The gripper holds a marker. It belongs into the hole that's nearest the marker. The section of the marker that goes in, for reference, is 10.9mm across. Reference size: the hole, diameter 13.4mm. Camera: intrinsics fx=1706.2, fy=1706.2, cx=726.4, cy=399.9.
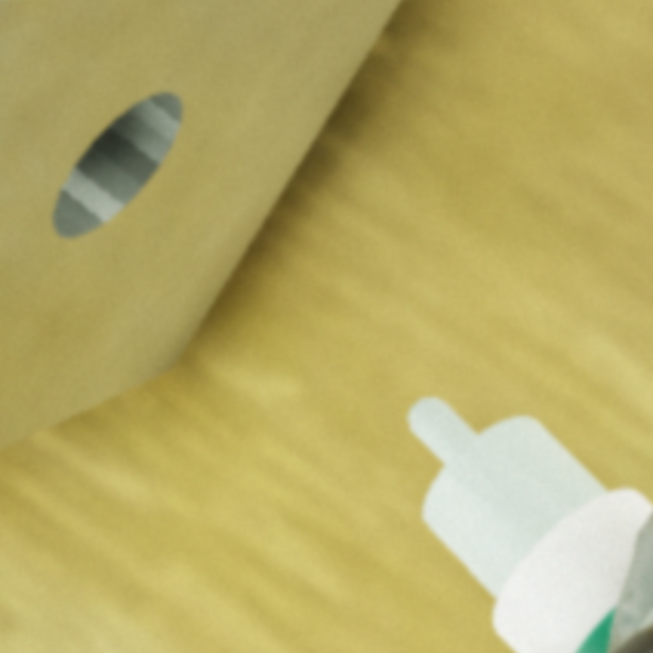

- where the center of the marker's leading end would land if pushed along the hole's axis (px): (124, 176)
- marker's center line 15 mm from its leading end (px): (545, 537)
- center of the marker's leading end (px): (417, 404)
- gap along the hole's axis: 28.1 mm
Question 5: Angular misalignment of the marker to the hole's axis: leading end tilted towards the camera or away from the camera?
away
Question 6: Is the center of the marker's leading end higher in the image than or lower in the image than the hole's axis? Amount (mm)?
lower, 0.4 mm
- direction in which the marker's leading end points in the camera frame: [-0.68, -0.64, 0.35]
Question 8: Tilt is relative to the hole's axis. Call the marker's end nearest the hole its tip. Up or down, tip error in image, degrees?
Up 7.1°
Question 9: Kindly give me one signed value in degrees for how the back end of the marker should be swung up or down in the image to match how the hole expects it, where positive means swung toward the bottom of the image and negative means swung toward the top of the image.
-7.1°
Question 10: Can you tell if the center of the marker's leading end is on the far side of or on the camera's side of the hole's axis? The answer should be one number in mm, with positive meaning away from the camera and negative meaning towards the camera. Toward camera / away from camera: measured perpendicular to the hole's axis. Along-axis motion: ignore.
+2.2
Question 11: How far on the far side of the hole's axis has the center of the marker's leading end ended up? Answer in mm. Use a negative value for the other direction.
+2.2
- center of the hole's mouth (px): (119, 165)
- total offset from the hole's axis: 2.2 mm
